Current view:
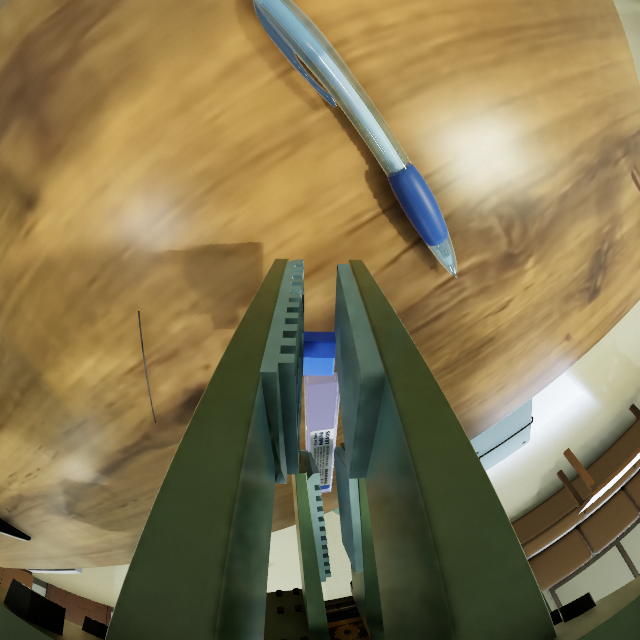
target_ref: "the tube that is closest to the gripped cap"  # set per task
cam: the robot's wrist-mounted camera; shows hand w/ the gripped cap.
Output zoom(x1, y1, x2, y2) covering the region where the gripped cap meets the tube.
zoom(260, 300, 360, 400)
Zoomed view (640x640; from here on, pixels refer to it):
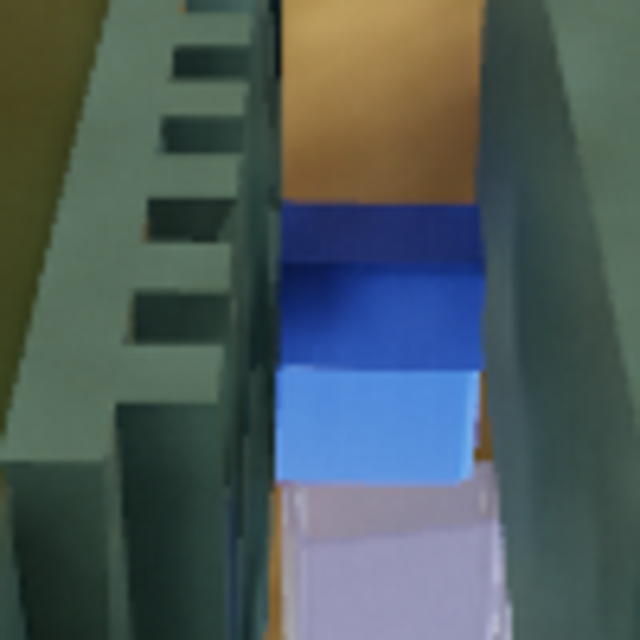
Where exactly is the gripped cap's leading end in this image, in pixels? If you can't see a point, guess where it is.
[366, 459]
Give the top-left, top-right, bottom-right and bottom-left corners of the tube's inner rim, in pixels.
[292, 488], [490, 465], [508, 518], [305, 542]
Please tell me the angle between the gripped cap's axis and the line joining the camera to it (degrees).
47
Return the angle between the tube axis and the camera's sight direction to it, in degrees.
48
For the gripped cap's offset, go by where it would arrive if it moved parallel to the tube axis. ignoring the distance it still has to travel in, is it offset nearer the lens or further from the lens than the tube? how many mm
nearer the lens, 1.7 mm
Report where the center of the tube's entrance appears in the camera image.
[399, 503]
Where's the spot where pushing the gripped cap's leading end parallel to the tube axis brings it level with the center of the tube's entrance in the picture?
[365, 528]
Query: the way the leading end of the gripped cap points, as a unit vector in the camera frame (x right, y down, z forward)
[-0.02, 0.83, 0.56]
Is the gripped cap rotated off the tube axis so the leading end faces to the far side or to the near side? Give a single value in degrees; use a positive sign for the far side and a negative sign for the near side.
3
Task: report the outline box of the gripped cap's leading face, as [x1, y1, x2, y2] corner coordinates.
[260, 431, 472, 487]
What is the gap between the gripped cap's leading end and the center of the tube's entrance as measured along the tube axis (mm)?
4.2
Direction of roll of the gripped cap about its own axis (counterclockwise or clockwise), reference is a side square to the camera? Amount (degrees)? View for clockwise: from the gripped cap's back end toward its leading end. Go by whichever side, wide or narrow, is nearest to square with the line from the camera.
1 degree counterclockwise
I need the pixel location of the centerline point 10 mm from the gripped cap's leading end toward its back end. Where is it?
[369, 284]
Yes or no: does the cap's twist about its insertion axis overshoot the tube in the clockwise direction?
Yes
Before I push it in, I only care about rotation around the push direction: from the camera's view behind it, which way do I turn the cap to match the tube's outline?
Counterclockwise
